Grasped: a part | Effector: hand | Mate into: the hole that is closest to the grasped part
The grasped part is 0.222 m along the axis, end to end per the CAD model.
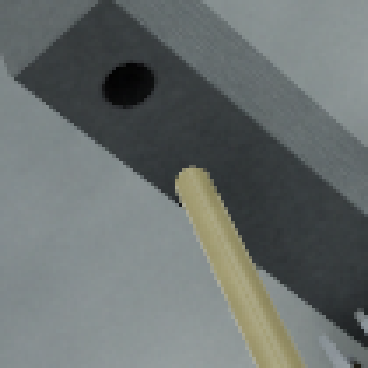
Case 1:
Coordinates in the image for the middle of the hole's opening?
(128, 85)
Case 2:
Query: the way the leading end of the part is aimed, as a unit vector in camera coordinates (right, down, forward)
[-0.37, -0.68, 0.64]
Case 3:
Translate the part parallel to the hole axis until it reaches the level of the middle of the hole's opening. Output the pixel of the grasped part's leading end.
(158, 112)
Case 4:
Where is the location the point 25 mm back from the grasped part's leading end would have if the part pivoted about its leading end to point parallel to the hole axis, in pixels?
(259, 321)
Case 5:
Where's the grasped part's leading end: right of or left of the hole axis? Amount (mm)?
right, 1.7 mm
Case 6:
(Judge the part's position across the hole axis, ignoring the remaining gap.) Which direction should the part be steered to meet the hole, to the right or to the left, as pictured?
It should be steered to the left.
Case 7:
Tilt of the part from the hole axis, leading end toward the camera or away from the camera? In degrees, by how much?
toward, 6 deg
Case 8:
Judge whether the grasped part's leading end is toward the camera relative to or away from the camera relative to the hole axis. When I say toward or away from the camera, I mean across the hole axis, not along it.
away
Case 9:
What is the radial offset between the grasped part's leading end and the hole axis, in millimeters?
5.9 mm
